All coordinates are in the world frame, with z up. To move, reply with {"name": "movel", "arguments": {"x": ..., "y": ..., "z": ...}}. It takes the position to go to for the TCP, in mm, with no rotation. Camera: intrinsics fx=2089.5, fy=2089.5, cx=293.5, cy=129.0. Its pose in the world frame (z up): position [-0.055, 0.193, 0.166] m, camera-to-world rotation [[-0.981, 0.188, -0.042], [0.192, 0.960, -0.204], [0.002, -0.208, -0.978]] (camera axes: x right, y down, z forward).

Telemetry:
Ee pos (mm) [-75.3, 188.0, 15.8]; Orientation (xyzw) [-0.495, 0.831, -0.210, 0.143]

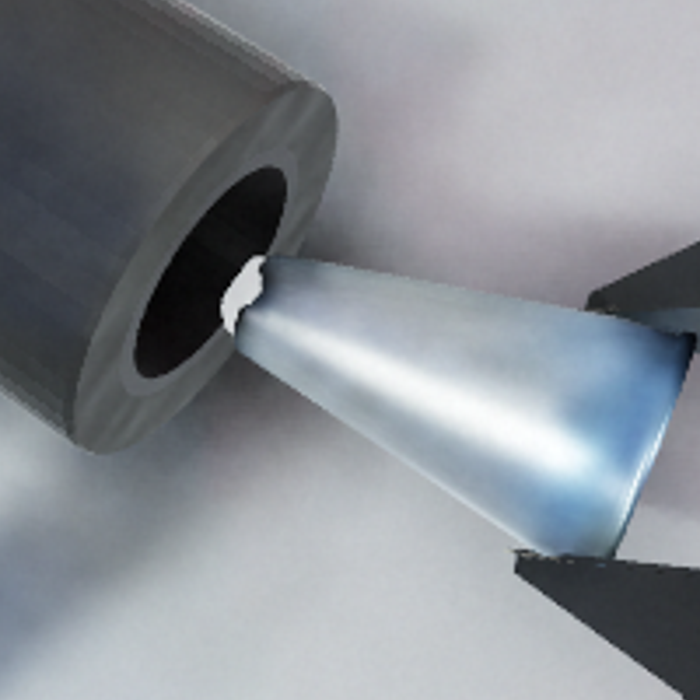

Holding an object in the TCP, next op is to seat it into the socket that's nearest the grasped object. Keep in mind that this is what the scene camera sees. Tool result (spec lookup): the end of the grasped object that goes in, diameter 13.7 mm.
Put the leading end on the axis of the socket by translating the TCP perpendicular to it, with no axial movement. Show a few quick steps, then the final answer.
Now at [-75.3, 188.0, 15.8]
Move by [-0.2, -0.2, 0.1]
x: -75.3 - 0.2 = -75.5
y: 188.0 - 0.2 = 187.8
z: 15.8 + 0.1 = 15.9
Final answer: {"name": "movel", "arguments": {"x": -75.5, "y": 187.8, "z": 15.9}}
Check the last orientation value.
[-0.495, 0.831, -0.210, 0.143]
